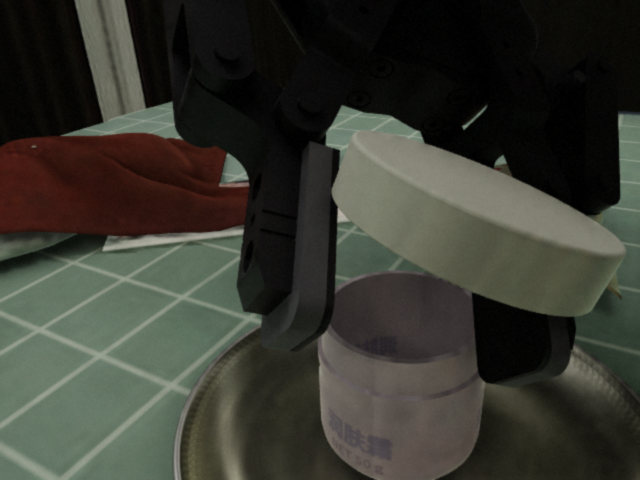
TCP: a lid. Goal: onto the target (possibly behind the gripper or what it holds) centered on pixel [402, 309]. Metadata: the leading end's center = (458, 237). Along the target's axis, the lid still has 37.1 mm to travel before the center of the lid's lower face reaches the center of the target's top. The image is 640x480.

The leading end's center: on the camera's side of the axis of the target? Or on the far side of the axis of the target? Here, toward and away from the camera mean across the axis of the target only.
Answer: Camera's side
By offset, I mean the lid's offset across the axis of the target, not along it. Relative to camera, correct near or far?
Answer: Far
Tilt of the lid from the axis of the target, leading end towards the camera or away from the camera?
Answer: Towards
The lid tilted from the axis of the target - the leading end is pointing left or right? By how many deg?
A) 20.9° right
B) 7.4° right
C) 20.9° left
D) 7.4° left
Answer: C
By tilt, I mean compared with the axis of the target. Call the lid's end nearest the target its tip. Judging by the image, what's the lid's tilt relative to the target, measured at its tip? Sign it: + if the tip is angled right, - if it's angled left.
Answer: -20.9°
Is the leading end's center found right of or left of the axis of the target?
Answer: Right
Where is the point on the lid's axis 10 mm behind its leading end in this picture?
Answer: (481, 191)
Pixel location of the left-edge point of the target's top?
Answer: (321, 303)
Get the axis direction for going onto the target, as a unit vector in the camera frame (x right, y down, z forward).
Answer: [0.04, 0.89, 0.45]
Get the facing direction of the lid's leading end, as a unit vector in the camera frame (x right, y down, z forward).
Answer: [-0.34, 0.87, 0.35]
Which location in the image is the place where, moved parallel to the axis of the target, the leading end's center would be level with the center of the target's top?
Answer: (446, 385)
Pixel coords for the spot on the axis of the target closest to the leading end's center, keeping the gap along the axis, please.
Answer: (406, 183)
